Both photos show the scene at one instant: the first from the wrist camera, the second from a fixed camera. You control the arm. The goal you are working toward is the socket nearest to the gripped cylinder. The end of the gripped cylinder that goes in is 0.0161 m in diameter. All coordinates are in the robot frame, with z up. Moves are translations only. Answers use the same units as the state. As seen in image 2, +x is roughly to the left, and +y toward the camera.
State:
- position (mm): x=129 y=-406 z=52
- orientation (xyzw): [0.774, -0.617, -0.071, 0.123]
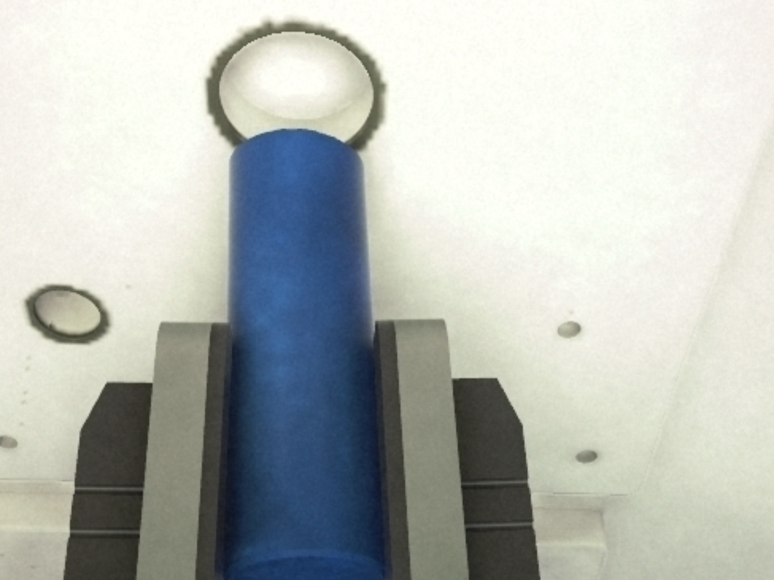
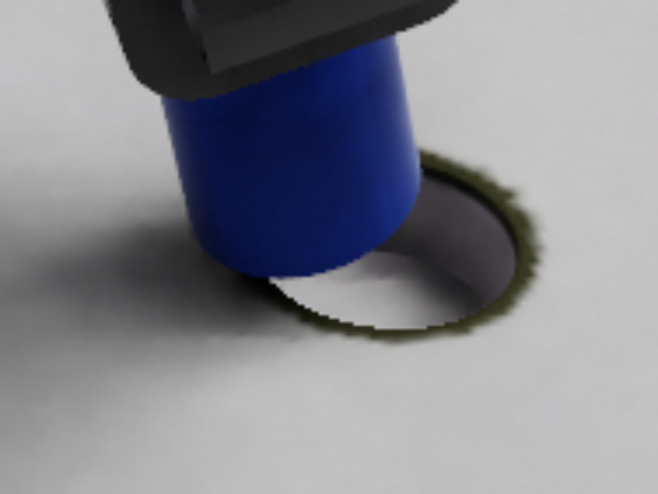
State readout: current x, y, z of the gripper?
x=129 y=-406 z=52

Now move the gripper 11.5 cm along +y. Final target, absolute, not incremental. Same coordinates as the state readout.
x=129 y=-291 z=52

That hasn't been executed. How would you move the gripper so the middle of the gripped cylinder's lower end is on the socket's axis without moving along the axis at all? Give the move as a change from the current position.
x=-6 y=-2 z=0

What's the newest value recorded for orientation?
[0.774, -0.617, -0.071, 0.123]
